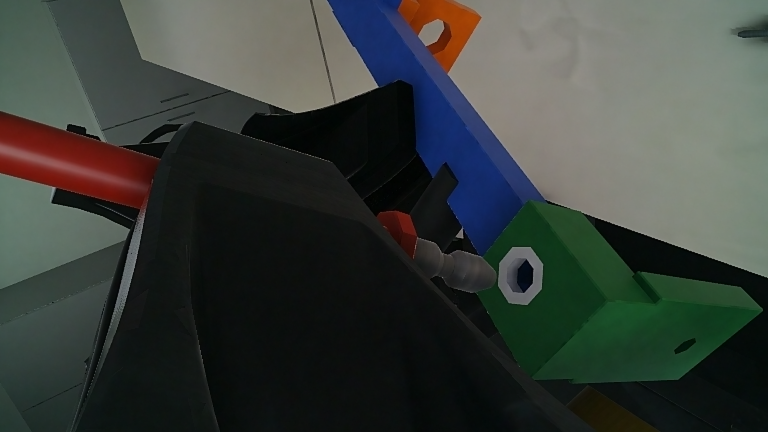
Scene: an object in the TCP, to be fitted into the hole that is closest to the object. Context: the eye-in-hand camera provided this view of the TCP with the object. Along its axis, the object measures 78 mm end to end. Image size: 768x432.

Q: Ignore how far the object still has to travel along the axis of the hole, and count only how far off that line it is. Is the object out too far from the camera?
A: No
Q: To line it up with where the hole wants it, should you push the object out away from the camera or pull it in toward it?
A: Push out
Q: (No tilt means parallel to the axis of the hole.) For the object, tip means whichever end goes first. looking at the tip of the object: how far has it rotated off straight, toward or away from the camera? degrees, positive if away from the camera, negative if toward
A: -6°
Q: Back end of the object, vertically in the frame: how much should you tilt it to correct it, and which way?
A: 7°, down
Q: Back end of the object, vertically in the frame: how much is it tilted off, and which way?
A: 7°, up
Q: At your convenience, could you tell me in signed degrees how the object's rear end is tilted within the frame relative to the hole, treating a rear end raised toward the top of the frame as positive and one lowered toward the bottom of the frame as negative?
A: +7°
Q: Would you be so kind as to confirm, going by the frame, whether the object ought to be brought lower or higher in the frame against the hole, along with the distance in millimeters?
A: Higher, 1 mm
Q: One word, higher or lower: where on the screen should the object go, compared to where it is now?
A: higher
